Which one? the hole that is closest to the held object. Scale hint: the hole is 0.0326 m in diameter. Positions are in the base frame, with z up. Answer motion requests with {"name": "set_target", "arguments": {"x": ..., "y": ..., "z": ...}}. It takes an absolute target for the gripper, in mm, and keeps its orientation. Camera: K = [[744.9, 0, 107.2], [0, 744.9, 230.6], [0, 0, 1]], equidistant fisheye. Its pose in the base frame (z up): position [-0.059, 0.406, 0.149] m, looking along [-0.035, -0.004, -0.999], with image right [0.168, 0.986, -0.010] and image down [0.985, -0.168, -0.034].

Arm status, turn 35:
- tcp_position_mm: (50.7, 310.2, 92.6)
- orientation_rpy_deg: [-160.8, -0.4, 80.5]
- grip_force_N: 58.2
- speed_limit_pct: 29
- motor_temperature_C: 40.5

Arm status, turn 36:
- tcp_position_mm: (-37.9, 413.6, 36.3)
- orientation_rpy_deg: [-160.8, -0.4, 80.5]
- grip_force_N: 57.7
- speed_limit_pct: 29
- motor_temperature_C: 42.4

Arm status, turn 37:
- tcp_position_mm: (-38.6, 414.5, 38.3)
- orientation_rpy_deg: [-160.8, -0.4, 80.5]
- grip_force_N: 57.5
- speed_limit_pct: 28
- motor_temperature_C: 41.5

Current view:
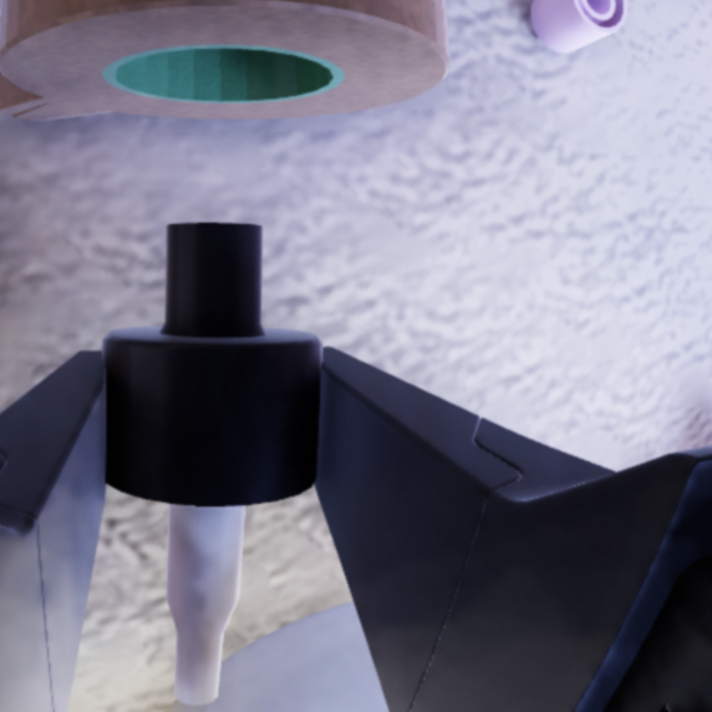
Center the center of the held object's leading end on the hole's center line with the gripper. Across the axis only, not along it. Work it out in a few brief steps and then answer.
Now at (-38.6, 414.5, 38.3)
Move by (0.3, 1.7, -4.1)
x: -38.6 + 0.3 = -38.3
y: 414.5 + 1.7 = 416.2
z: 38.3 - 4.1 = 34.2
Final answer: {"name": "set_target", "arguments": {"x": -38.3, "y": 416.2, "z": 34.2}}
